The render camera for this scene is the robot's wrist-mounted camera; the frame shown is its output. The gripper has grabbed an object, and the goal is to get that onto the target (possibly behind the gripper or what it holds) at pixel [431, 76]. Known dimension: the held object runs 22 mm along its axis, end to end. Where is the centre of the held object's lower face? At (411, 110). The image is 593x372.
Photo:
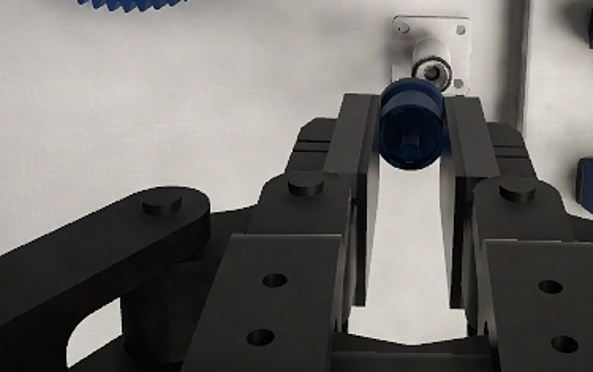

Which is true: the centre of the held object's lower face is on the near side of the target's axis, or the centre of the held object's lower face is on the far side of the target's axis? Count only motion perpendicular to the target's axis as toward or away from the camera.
Far side

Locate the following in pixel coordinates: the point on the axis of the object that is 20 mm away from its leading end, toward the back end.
(409, 149)

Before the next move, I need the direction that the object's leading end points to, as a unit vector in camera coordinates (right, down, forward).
[0.00, -0.23, 0.97]

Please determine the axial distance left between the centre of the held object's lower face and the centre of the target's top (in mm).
2 mm

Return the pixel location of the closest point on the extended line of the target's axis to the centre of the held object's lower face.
(431, 79)

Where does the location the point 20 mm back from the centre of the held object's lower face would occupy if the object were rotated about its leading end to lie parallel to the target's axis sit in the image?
(410, 148)

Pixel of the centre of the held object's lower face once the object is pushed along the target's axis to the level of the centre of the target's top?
(411, 107)

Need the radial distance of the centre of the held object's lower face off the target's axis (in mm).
8 mm
